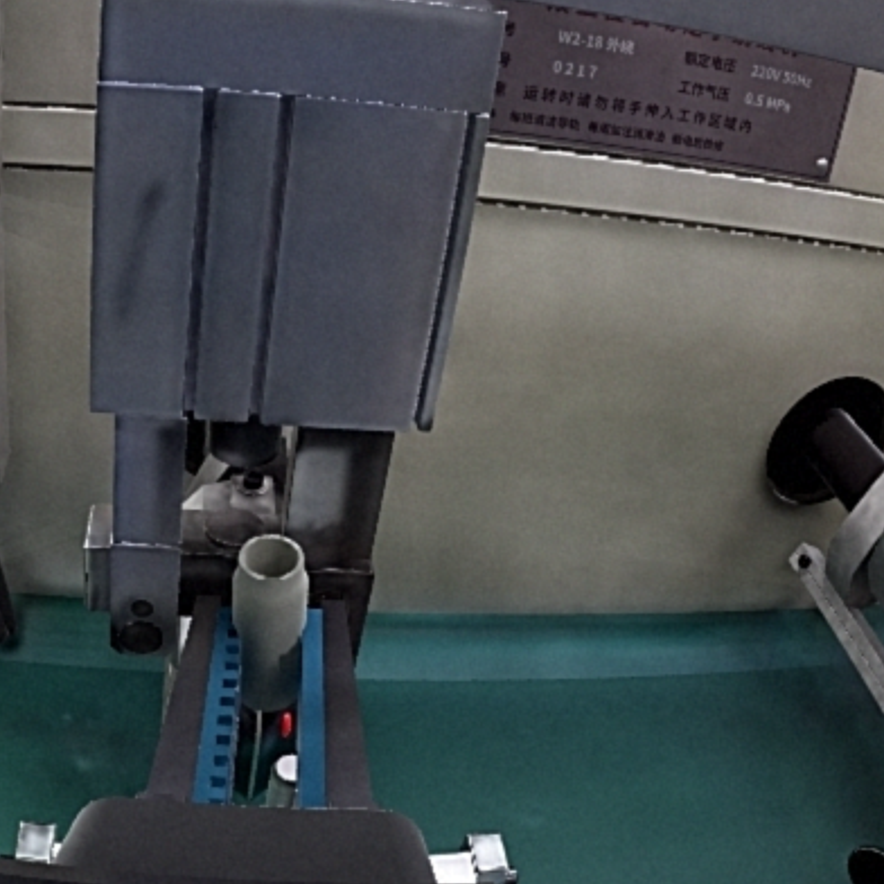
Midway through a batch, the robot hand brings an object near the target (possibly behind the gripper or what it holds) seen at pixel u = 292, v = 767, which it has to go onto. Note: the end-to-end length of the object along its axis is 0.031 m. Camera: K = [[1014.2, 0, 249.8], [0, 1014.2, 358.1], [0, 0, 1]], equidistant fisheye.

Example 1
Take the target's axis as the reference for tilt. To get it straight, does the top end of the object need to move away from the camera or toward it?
Away
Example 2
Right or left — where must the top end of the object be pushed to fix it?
It must be pushed to the right.
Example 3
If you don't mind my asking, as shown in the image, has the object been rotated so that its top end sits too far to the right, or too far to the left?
Its top end sits 4° too far to the left.
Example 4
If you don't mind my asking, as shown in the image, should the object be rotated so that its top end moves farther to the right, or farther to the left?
Its top end should move 4° farther to the right.
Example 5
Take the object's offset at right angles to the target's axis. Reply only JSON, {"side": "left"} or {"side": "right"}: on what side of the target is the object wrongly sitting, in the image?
{"side": "left"}
